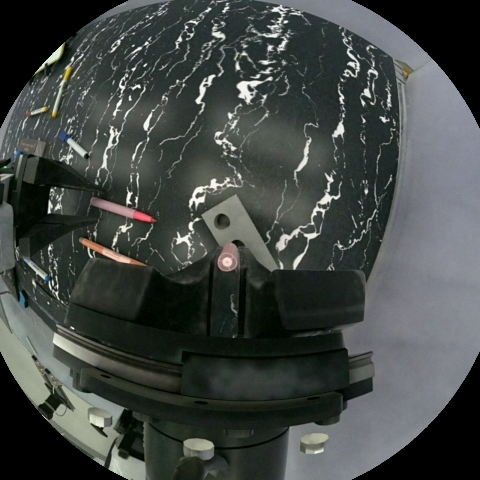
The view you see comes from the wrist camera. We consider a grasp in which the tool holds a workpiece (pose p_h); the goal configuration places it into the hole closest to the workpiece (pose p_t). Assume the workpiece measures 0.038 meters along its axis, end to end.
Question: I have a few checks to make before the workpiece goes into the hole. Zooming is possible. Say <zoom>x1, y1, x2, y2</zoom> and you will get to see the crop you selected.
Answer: <zoom>180, 200, 280, 300</zoom>
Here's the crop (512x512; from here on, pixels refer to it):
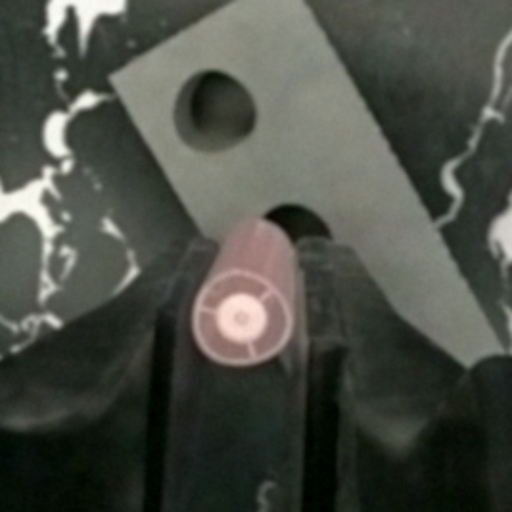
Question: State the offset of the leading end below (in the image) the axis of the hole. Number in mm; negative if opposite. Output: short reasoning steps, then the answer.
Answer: Leading end at (257, 254), hole at (292, 244)
Gap along the axis ≈ 6.3 mm
Pushed straight in, it lands at (259, 246)
Its miss has a component of 2.0 px down in the image
Scale that way ≈ 5.71 px/mm
Offset = 2.0 / 5.71 = 0.4 mm
=> 0.4
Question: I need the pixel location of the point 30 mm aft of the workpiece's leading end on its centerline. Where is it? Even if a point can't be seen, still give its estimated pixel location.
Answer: (245, 301)
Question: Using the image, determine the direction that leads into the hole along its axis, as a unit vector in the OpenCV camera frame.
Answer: [0.00, -0.16, 0.99]
